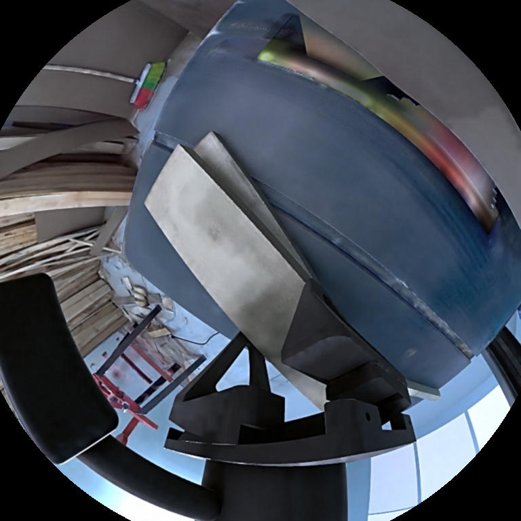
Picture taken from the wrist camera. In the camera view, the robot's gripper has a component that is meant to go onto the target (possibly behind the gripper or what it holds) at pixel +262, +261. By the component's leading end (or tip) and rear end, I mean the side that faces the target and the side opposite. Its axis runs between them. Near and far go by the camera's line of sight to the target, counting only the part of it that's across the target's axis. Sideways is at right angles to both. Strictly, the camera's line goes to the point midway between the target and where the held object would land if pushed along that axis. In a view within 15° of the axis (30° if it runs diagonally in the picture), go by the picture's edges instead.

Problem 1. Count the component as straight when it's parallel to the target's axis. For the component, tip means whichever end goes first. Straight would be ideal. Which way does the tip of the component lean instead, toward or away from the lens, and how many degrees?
Away from the lens, 4°
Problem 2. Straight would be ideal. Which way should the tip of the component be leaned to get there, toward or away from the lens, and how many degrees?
Toward the lens, 4°
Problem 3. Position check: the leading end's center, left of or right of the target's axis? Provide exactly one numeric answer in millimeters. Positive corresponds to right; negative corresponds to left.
10
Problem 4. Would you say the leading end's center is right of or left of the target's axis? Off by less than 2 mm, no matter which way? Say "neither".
Right
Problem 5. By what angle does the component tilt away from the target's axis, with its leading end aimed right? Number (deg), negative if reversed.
10
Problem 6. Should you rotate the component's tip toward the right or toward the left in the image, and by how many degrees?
Toward the left, 10°
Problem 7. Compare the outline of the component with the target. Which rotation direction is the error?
Counterclockwise
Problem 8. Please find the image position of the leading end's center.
(263, 285)
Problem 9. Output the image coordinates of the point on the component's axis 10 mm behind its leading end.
(258, 290)
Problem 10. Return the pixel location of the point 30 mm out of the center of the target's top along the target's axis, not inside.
(252, 276)
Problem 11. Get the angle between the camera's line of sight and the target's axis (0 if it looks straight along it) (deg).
26
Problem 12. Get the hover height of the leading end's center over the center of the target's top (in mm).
37
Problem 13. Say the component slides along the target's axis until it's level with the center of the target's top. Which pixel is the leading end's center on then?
(273, 265)
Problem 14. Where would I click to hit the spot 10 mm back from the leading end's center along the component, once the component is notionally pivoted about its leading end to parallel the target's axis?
(260, 292)
